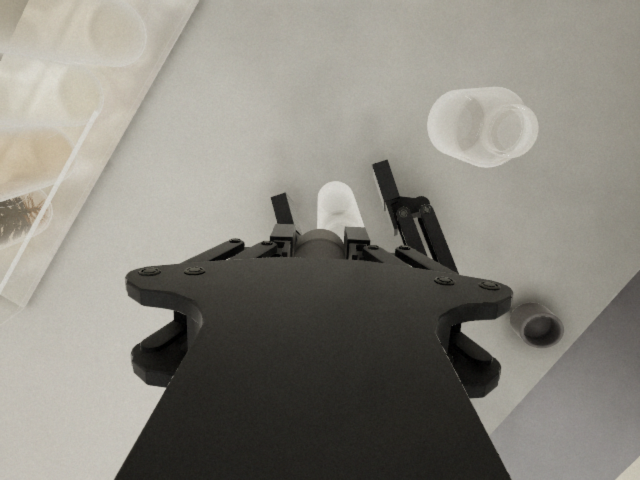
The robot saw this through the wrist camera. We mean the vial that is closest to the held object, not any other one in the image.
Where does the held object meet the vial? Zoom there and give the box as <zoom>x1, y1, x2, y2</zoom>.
<zoom>260, 190, 390, 320</zoom>
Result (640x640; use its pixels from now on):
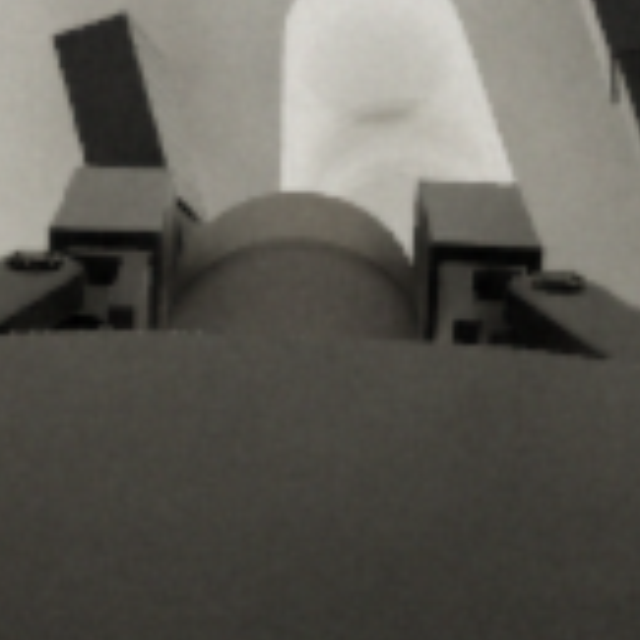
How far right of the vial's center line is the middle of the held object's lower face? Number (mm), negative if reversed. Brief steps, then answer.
Leading end at (293, 306), vial at (406, 259)
Gap along the axis ≈ 2.6 mm
Pushed straight on, it lands at (293, 296)
Its miss has a component of 115.4 px left
Scale that way ≈ 12.37 px/mm
Offset = 115.4 / 12.37 = 9.3 mm
So: -9.3
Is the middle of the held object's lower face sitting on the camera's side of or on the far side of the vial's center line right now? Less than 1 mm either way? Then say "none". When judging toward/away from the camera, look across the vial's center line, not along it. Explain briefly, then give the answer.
Leading end at (293, 306), vial at (406, 259)
Gap along the axis ≈ 2.6 mm
Pushed straight on, it lands at (293, 296)
Its miss has a component of 28.8 px away from the camera
Scale that way ≈ 11.74 px/mm
Offset = 28.8 / 11.74 = 2.5 mm
So: far side
